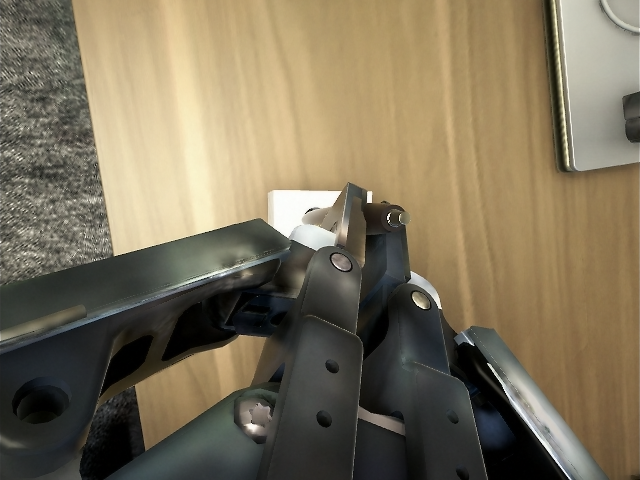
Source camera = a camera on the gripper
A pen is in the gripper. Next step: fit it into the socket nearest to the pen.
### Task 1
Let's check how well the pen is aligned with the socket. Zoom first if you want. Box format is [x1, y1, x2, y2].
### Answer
[250, 170, 350, 270]
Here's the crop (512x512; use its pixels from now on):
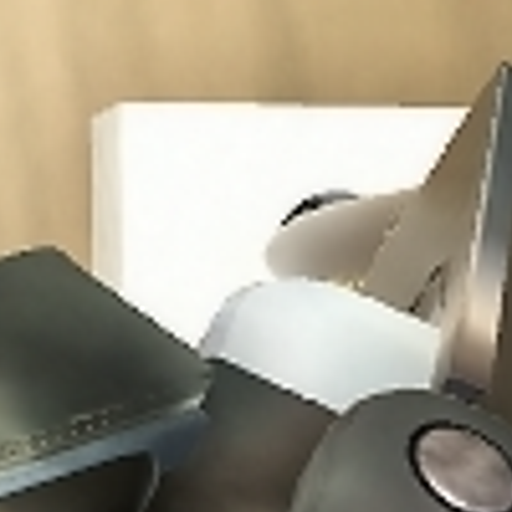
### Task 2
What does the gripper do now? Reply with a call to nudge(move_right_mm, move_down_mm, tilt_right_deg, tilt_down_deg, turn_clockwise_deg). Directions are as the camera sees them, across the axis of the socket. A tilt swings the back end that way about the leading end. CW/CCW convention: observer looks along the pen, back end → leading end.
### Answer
nudge(5.9, 0.2, 0, 1, 0)
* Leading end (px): (287, 255)
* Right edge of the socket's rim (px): (402, 256)
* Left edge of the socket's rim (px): (272, 257)
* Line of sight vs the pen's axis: 10°
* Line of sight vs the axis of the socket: 11°
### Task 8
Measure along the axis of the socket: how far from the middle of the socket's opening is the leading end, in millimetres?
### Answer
Unclear when looking along the axis: probably 0 to 16 mm. A look from the side would settle it.
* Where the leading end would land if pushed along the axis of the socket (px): (283, 255)
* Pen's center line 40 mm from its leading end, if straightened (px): (360, 266)
